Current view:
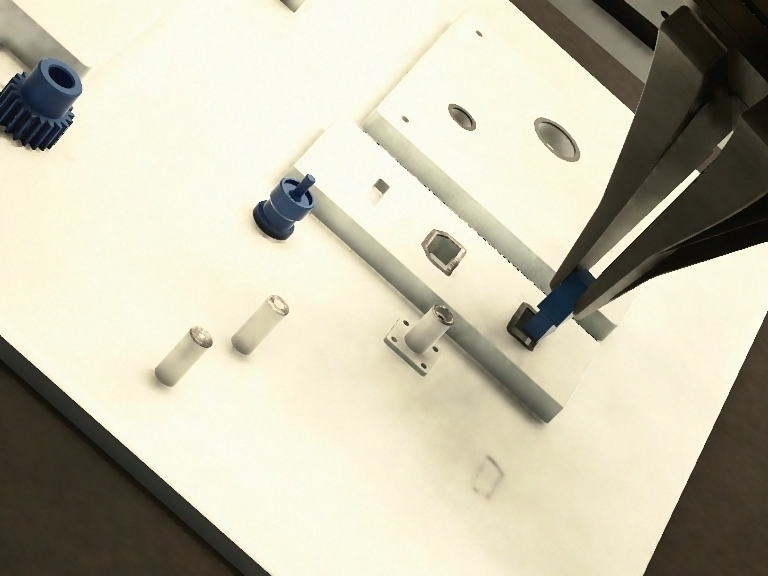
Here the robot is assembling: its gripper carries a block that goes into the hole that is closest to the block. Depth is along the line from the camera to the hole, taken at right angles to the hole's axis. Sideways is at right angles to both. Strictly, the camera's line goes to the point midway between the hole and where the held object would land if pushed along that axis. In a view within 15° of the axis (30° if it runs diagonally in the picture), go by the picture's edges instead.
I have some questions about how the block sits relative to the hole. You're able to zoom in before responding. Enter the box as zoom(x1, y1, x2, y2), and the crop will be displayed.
zoom(490, 250, 620, 380)
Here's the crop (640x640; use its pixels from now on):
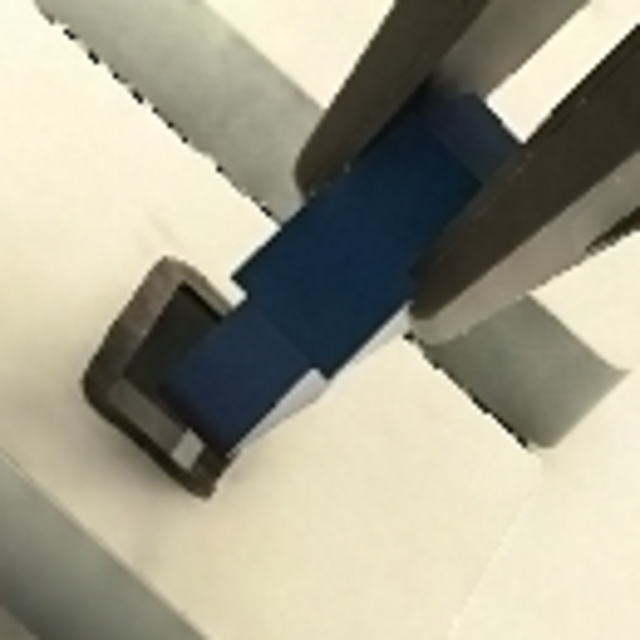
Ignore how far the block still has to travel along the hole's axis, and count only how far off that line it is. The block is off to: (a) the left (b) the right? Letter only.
b
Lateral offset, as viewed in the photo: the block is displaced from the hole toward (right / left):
Right
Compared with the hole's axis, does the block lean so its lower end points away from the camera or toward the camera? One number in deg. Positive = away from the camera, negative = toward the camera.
-4
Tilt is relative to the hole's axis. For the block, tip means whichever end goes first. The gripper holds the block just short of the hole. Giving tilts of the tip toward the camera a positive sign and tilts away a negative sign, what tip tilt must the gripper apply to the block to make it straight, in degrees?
-4°
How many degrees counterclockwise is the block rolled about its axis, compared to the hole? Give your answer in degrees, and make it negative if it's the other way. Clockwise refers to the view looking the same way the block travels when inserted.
-12
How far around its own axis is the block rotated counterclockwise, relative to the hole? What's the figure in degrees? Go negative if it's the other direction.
-12
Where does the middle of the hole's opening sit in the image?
(185, 375)
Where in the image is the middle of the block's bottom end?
(236, 394)
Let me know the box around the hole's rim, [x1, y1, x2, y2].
[104, 278, 265, 473]
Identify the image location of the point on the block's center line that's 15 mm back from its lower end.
(381, 246)
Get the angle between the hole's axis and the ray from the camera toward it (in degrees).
61
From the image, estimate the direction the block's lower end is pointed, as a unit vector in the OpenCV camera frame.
[-0.61, 0.66, 0.44]
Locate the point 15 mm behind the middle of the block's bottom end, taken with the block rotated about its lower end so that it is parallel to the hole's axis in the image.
(378, 252)
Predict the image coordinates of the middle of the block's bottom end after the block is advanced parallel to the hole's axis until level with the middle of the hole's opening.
(216, 415)
